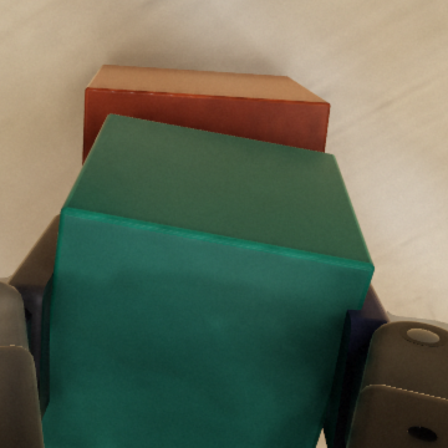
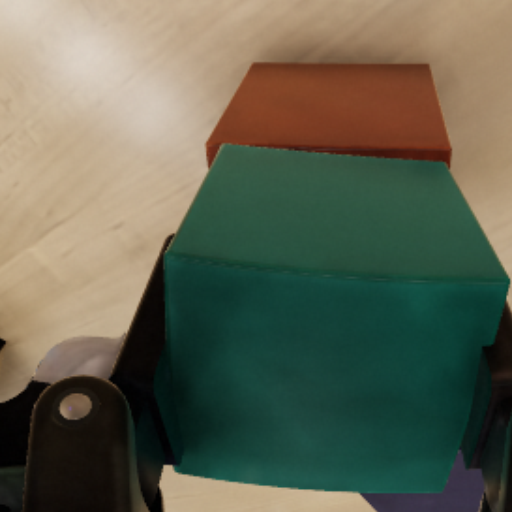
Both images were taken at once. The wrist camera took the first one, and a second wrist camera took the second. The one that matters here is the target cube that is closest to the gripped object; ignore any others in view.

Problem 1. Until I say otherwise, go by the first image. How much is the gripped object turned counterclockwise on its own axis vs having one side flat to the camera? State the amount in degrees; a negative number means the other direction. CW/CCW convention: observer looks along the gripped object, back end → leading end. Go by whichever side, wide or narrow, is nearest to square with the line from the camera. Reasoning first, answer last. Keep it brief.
Across its leading end, its midline runs from (93, 215) to (308, 254)
Square to the camera, that would run from (92, 227) to (310, 242)
So it's rolled about 7° clockwise
Answer: -7
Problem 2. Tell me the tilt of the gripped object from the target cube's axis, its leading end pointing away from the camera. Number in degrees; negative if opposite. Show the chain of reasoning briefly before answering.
Leading end at (200, 234)
30 mm back along its center line: (195, 314)
If it were straight, that would be at (211, 290)
The difference has a component of 21.5 px away from the camera
At about 5.54 px/mm, that's 21.5 / 5.54 = 3.9 mm
Its back end leans asin(3.9 / 30) = 7° that way, so its leading end points toward the camera
Answer: -7
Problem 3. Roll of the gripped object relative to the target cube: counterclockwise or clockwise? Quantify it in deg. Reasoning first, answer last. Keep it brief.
Across its leading end, its midline runs from (93, 215) to (308, 254)
Matched to the target cube, that would run from (92, 225) to (310, 244)
So it's rolled about 6° clockwise
Answer: Clockwise, 6 degrees
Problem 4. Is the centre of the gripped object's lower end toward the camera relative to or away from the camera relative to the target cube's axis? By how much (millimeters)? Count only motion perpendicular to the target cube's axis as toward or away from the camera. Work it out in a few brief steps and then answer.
The first image: leading end at (200, 234), target cube at (198, 214)
The second image: leading end at (324, 252), target cube at (328, 247)
Let g be the gap along the axis, d the offset away from the first image's camera, and s the offset to the right in the first image
s ≈ -0.4 mm
In the first image it looks 4.0 mm out along the axis: 0.29 g + 0.96 d = 4.0
In the second image it looks 1.1 mm out along the axis: 0.62 g - 0.73 d + 0.29 s = 1.1
Solving: g = 5.1 mm, d = 2.6 mm
Answer: Away, 2.6 mm
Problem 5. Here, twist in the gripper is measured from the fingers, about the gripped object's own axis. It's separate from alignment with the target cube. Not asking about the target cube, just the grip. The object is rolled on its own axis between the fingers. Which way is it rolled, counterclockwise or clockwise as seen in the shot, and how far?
Clockwise, 6°
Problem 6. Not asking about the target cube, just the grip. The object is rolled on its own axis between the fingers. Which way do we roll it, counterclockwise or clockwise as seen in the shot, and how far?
Counterclockwise, 6°
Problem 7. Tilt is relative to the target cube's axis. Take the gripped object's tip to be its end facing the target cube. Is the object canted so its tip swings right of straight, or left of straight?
Right
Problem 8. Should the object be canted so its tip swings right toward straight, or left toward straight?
Left
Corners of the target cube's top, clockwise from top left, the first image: (83, 86), (333, 102), (303, 331), (75, 318)
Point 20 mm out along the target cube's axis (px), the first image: (204, 245)
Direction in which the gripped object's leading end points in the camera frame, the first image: [0.09, -0.42, 0.90]
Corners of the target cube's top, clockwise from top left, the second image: (203, 142), (453, 146), (433, 329), (227, 320)
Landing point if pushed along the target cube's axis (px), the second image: (326, 238)
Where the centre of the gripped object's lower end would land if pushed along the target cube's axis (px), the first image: (199, 227)
